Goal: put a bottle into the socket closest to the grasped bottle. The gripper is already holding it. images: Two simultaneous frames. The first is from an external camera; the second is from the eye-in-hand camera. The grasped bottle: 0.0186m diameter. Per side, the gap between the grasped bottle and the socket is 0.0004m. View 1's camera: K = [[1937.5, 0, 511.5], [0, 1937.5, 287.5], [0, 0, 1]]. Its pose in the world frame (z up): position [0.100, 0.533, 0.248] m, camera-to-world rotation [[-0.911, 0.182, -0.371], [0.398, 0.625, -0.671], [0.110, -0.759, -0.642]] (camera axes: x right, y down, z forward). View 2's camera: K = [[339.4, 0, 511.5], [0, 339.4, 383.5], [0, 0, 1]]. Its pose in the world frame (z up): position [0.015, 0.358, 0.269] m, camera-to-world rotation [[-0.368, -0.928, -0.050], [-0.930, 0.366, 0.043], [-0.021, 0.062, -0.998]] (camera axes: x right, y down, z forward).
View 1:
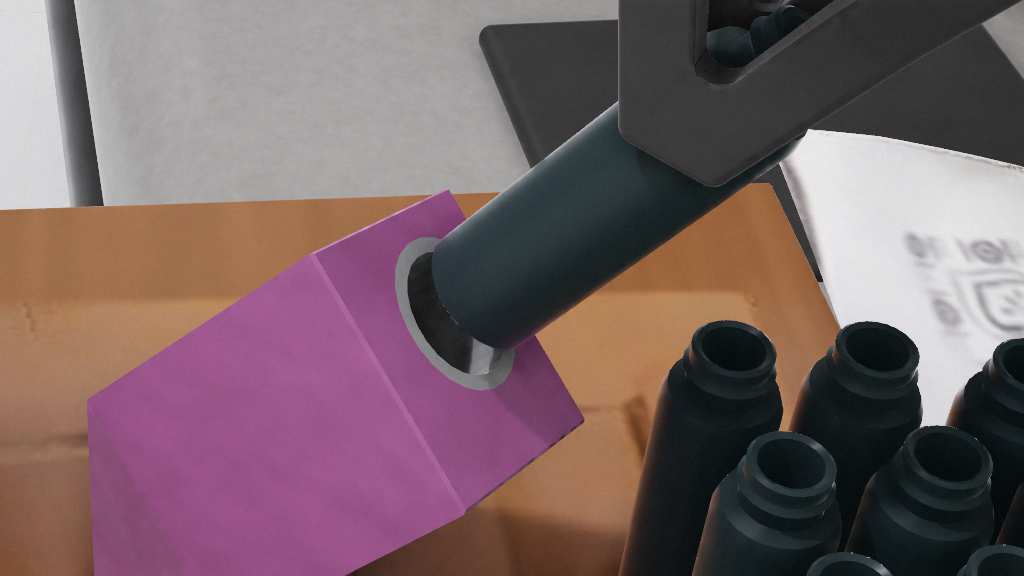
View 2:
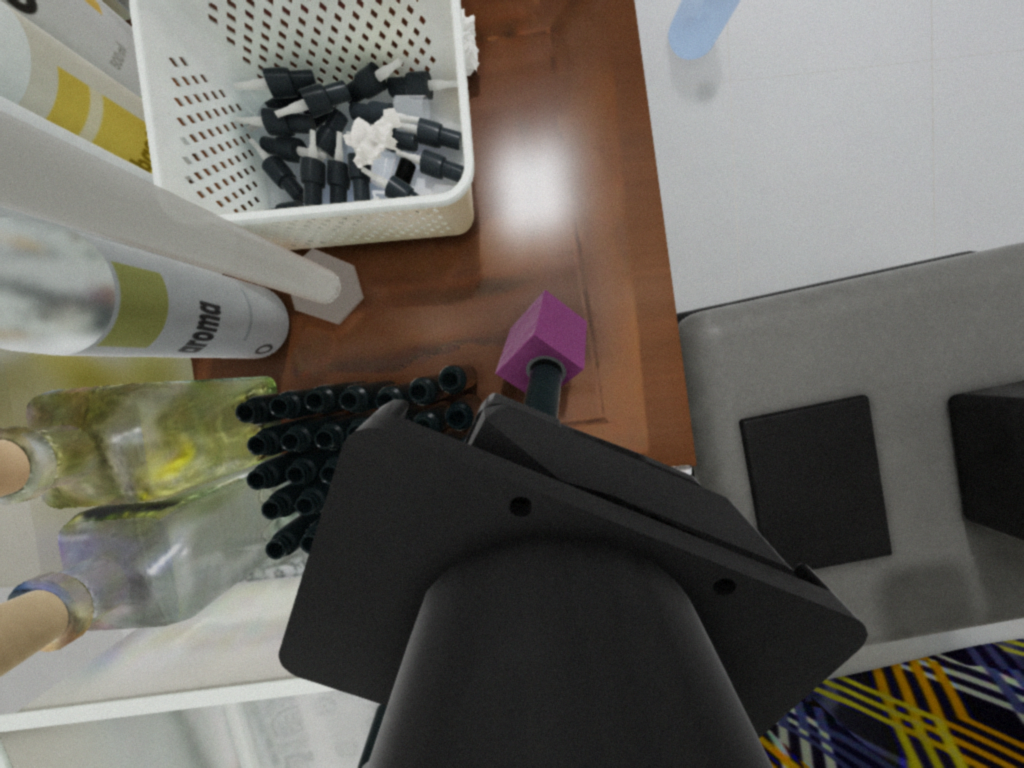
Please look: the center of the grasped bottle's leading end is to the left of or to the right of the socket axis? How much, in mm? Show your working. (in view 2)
Leading end at [545, 376], socket at [545, 371]
Gap along the axis ≈ 5.1 mm
Pushed straight in, it lands at [546, 371]
Its miss has a component of 0.6 px to the right
Scale that way ≈ 1.68 px/mm
Offset = 0.6 / 1.68 = 0.4 mm
Answer: 0.4 mm right
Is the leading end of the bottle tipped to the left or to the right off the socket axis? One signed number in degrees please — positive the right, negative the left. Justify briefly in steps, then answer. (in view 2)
Leading end at [545, 376]
20 mm back along its center line: [542, 398]
If it were straight, that would be at [541, 401]
The difference has a component of 0.2 px to the right
At about 1.85 px/mm, that's 0.2 / 1.85 = 0.1 mm
Its tail end leans asin(0.1 / 20) = 0° that way
Answer: 0
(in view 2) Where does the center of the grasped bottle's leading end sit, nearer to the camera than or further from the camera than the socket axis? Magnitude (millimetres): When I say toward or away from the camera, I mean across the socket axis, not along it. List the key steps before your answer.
View 2: leading end at [545, 376], socket at [545, 371]
View 1: leading end at [479, 293], socket at [456, 312]
Let g be the gap along the axis, d the offset away from view 2's camera, and s the offset to the right in view 2
s ≈ 0.4 mm
In view 2 it looks 2.9 mm out along the axis: 0.66 g + 0.75 d = 2.9
In view 1 it looks -0.7 mm across the axis (down is positive): 0.85 d - 0.52 s = -0.7
Solving: g = 5.1 mm, d = -0.6 mm
Answer: 0.6 mm nearer
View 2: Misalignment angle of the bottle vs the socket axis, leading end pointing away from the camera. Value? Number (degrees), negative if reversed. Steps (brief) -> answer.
If it were straight, the bottle would be seen about 42° from end-on
It's seen about 37° from end-on
Its tail end leans 42 - 37 = 5° nearer to the camera, so its leading end points further from the camera
Answer: 5
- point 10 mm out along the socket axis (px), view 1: [506, 283]
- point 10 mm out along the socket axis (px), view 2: [543, 383]
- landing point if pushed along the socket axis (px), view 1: [453, 308]
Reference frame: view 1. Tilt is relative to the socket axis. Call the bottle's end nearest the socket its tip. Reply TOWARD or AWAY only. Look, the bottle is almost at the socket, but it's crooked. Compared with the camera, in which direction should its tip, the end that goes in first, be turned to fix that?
TOWARD
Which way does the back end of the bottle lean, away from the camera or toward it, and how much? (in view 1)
Toward the camera, 2 degrees.
